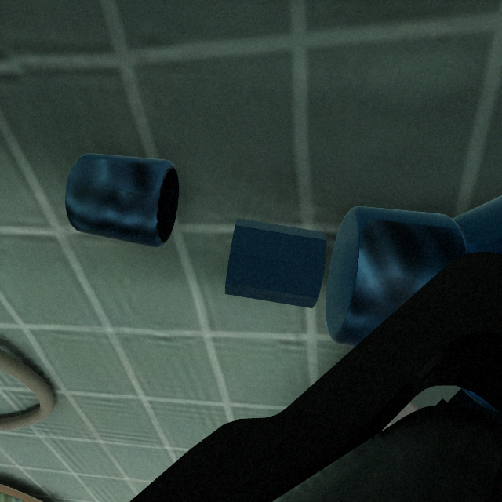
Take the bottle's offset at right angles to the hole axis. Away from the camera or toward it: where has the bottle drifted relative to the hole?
Toward it

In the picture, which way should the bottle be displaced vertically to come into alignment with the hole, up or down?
Up

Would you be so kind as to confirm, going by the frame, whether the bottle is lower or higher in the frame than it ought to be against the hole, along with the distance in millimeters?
Lower, 8 mm

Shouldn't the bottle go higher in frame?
Yes

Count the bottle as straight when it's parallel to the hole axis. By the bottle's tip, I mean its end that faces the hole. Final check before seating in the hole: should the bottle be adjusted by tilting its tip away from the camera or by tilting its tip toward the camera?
It should be adjusted by tilting its tip 2.9° away from the camera.

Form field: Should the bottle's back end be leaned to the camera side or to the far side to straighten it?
The back end should be leaned 2.9° to the camera side.
